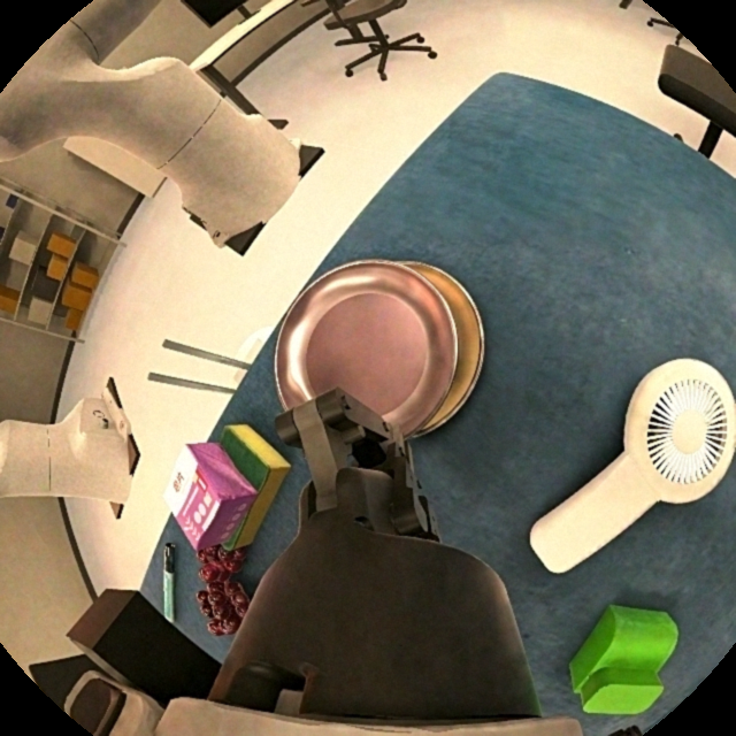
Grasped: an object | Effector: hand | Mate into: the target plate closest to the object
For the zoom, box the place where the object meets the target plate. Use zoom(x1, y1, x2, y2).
zoom(290, 180, 600, 490)
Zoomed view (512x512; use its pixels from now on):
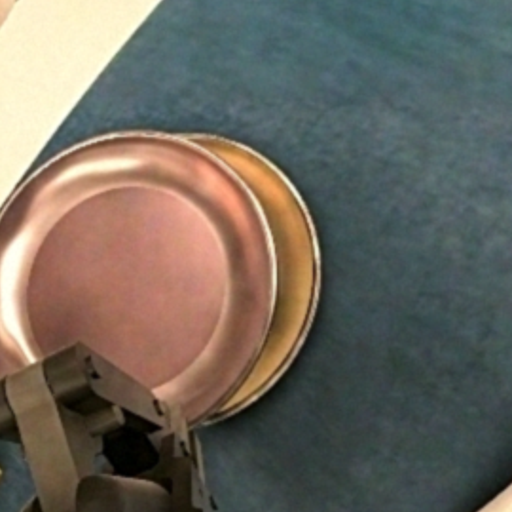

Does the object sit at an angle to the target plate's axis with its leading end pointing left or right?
Left

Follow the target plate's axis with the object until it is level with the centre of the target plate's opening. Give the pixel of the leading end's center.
[127, 291]

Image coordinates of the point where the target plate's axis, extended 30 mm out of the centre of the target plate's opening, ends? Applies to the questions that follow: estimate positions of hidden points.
[134, 252]

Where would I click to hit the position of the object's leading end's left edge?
[12, 297]

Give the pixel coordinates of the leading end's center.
[119, 287]

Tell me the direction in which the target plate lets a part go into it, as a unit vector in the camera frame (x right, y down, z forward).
[0.40, 0.18, 0.90]

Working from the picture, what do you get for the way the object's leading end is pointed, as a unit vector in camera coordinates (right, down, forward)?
[0.35, 0.16, 0.92]

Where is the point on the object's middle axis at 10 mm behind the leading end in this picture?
[111, 282]

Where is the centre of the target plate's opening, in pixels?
[161, 271]

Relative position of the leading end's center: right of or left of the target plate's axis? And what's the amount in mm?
16.4 mm left

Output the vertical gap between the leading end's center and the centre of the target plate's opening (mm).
8.4

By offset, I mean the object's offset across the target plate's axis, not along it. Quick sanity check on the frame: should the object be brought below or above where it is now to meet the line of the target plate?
Above
